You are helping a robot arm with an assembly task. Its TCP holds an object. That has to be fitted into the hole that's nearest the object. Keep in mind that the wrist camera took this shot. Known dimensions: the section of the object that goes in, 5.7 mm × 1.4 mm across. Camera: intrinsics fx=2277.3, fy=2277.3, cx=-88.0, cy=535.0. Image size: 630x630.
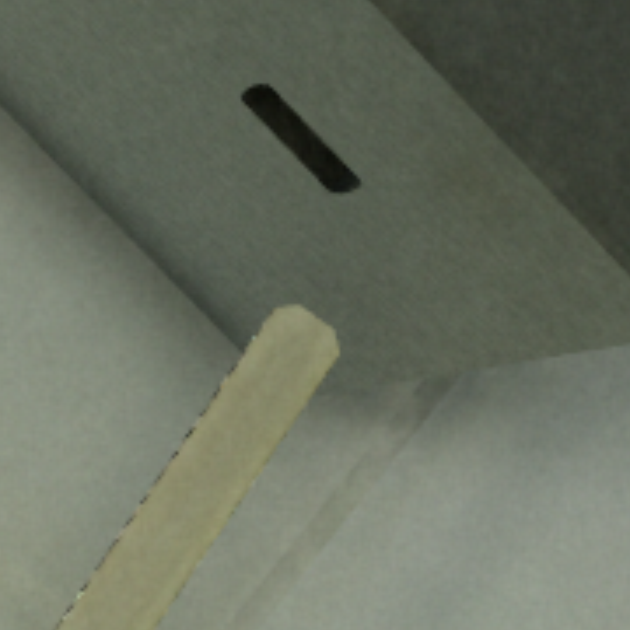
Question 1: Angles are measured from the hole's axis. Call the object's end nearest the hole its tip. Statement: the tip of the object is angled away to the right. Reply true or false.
false
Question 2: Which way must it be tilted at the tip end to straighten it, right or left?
right
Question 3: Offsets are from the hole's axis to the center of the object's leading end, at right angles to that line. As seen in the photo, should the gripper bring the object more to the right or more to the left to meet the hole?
It should bring it more to the left.
